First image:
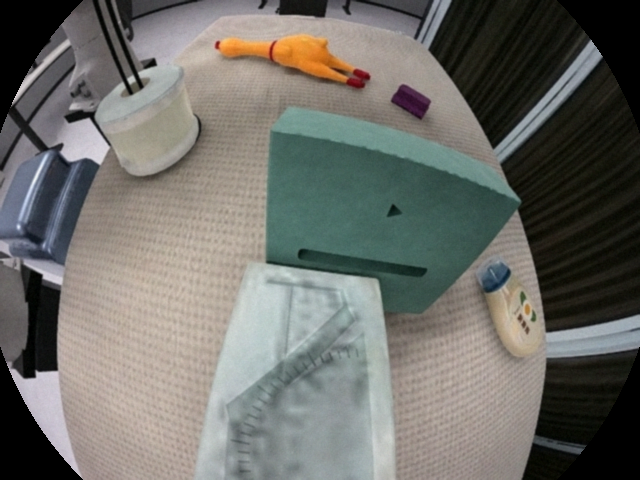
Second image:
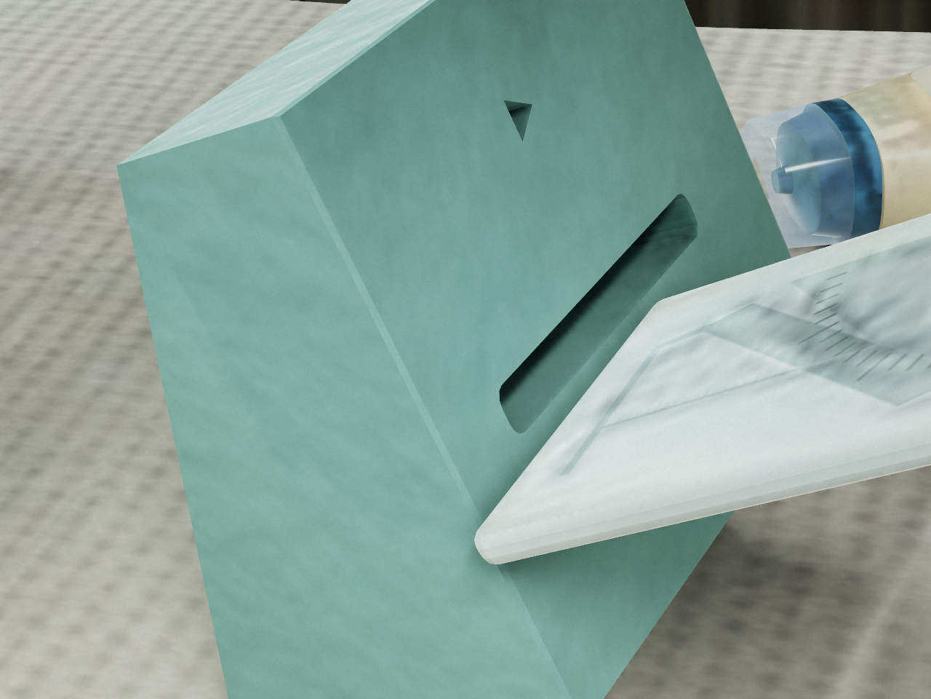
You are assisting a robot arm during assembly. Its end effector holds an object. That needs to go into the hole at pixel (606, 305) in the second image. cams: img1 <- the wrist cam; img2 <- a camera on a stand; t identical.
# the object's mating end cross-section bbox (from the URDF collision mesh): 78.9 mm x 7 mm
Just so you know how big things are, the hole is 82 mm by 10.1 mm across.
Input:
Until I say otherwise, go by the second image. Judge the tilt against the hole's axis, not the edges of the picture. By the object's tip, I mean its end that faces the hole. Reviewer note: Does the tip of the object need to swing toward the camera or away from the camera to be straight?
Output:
The tip needs to swing 3.2° toward the camera.

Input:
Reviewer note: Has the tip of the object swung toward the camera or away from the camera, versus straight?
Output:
The tip has swung 3.2° away from the camera.

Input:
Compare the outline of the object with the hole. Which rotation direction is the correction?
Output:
Clockwise

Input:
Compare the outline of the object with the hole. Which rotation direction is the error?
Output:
Counterclockwise

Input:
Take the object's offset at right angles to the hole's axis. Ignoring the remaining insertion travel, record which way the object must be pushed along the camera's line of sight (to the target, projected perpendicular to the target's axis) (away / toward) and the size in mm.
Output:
Away, 22.9 mm

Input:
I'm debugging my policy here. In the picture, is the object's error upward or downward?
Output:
Downward

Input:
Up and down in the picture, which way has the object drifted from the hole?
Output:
Down

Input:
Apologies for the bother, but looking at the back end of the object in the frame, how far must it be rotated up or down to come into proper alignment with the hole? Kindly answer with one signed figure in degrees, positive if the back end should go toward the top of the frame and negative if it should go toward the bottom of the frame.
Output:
-5.4°

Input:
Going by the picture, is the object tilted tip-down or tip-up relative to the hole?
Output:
tip-down
